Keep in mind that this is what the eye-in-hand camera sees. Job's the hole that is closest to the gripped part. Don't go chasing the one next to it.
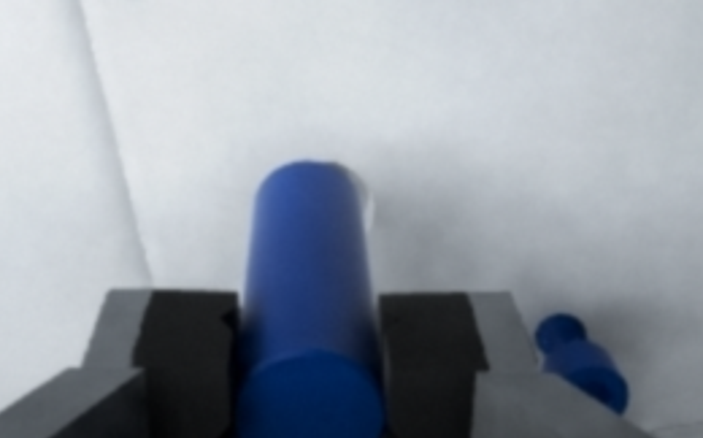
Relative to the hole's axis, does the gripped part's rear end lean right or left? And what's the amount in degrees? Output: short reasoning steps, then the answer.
Leading end at (307, 209)
30 mm back along its center line: (308, 318)
If it were straight, that would be at (309, 313)
The difference has a component of 1.2 px left
At about 8.36 px/mm, that's 1.2 / 8.36 = 0.1 mm
Its rear end leans asin(0.1 / 30) = 0° that way
Answer: 0°
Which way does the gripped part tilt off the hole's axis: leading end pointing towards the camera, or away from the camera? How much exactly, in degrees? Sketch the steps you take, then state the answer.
If it were straight, the gripped part would be seen about 24° from end-on
It's seen about 26° from end-on
Its rear end leans 26 - 24 = 2° away from the camera, so its leading end points towards the camera
Answer: 2° towards
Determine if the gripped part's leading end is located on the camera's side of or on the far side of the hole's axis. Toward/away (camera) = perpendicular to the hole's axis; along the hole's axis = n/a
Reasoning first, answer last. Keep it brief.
Leading end at (307, 209), hole at (323, 208)
Gap along the axis ≈ 23.6 mm
Pushed straight in, it lands at (306, 152)
Its miss has a component of 56.9 px towards the camera
Scale that way ≈ 5.38 px/mm
Offset = 56.9 / 5.38 = 10.6 mm
Answer: camera's side
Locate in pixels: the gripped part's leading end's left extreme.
(253, 211)
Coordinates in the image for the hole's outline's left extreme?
(273, 210)
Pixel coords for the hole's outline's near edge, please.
(321, 162)
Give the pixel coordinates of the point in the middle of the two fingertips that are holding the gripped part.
(308, 335)
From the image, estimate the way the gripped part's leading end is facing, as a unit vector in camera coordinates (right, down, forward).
[0.04, -0.35, 0.94]
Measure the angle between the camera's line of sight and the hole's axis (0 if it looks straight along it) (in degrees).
24
